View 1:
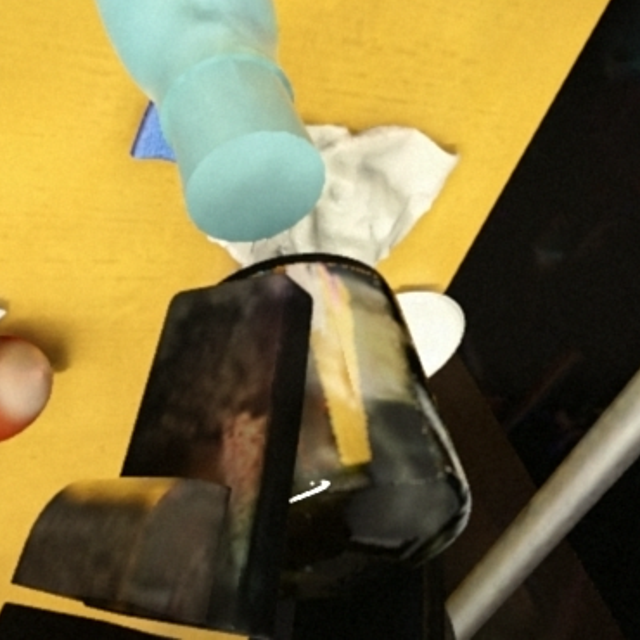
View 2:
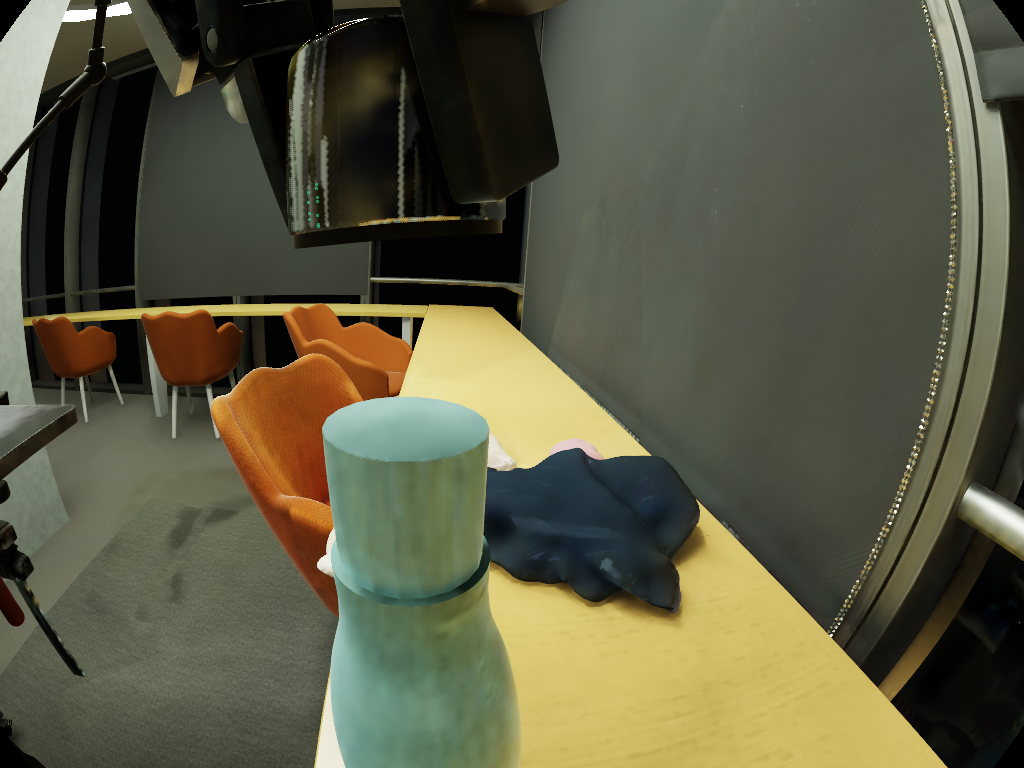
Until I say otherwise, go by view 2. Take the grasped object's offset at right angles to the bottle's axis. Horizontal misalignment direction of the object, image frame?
left
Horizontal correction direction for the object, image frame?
right
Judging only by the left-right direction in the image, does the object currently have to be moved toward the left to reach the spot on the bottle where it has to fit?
No
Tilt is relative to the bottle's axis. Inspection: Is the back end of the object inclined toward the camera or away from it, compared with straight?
The back end is inclined 5° toward the camera.
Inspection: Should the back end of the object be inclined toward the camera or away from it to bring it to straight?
The back end should be inclined 5° away from the camera.
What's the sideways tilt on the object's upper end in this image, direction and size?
Left, 6°
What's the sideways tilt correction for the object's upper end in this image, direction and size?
Right, 6°
